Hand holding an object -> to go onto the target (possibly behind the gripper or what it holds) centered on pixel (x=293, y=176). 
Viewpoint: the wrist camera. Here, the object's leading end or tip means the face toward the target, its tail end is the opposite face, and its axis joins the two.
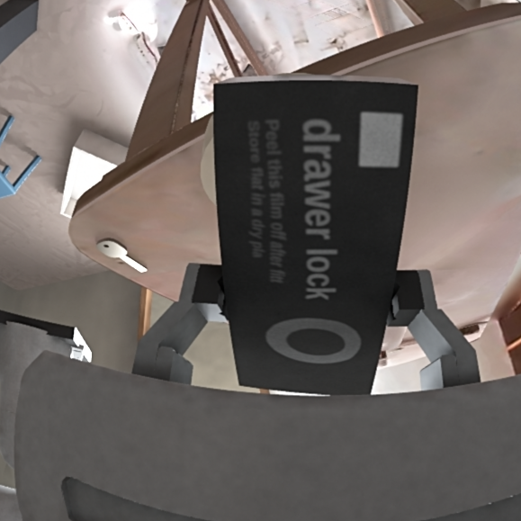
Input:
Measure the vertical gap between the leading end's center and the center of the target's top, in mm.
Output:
50
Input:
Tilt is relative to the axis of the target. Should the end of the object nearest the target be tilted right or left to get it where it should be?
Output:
left
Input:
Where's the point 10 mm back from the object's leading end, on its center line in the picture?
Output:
x=303, y=282
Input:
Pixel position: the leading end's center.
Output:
x=303, y=266
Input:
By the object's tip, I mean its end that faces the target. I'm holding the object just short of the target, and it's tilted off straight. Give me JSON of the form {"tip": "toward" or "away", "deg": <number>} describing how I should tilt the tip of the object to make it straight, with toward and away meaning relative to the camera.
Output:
{"tip": "toward", "deg": 26}
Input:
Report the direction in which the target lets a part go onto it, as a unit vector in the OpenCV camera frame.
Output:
[-0.15, -0.80, 0.58]
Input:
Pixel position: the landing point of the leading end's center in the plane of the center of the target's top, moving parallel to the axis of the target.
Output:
x=290, y=175
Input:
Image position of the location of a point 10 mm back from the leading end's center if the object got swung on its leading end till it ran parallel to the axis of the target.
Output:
x=307, y=289
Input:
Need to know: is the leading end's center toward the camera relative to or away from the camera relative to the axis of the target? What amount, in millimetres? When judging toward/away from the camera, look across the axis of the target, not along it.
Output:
1 mm toward
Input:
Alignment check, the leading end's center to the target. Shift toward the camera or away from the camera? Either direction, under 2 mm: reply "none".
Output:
none
